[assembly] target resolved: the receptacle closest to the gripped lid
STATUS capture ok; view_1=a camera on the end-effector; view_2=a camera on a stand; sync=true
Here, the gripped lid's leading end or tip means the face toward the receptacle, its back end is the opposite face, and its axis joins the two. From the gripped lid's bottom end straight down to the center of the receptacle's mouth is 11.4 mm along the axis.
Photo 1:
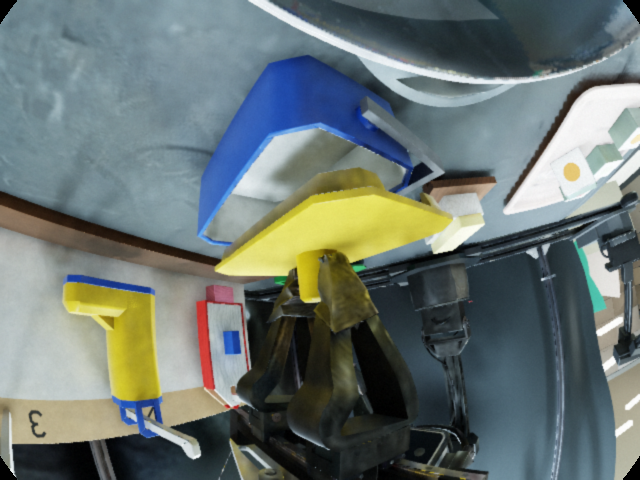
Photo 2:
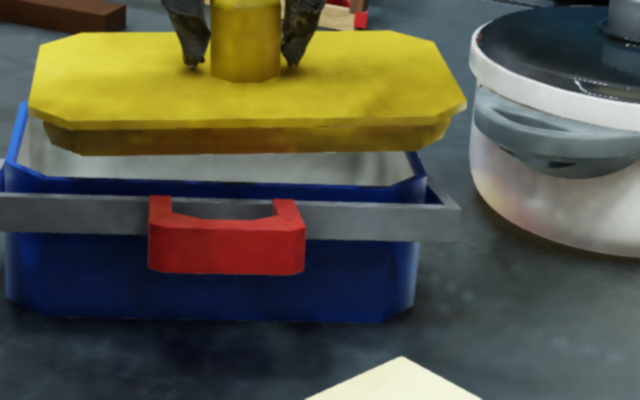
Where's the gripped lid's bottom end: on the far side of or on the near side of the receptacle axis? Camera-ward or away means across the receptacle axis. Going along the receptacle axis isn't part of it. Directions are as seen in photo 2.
Near side
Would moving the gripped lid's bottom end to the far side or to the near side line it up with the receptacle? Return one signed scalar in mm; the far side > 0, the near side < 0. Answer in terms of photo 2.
8.4
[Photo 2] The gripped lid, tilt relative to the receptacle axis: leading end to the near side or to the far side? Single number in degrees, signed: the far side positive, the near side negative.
1.7
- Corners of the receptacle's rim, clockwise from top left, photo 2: (30,93), (388,105), (424,187), (9,174)
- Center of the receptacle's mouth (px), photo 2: (216,137)
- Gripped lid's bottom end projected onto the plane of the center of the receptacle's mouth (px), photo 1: (311,209)
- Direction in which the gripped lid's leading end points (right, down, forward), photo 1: [-0.12, -0.96, 0.27]
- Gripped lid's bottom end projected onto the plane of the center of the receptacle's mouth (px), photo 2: (242,148)
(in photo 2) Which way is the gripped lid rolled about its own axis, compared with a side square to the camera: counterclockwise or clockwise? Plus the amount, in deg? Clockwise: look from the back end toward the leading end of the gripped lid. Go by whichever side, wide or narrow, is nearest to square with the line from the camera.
Counterclockwise, 3.7°
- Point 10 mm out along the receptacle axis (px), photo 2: (217,106)
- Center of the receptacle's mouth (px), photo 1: (289,212)
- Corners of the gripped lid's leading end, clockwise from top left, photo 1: (219,252), (336,157), (442,199), (306,257)
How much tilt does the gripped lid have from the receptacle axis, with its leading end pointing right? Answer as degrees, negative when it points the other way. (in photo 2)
2.6
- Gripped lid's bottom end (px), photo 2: (244,112)
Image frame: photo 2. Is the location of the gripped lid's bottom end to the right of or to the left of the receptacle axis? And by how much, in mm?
Right, 8.2 mm
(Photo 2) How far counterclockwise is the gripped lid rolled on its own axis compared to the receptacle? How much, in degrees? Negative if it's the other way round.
0.6
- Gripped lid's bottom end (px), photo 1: (314,229)
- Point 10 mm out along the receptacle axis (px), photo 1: (291,230)
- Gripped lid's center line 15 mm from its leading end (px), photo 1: (317,258)
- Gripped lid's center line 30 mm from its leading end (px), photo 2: (245,15)
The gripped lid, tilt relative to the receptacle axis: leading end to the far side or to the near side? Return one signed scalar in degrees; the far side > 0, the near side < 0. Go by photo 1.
-3.1
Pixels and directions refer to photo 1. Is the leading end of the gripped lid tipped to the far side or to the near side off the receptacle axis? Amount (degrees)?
Near side, 3.1°
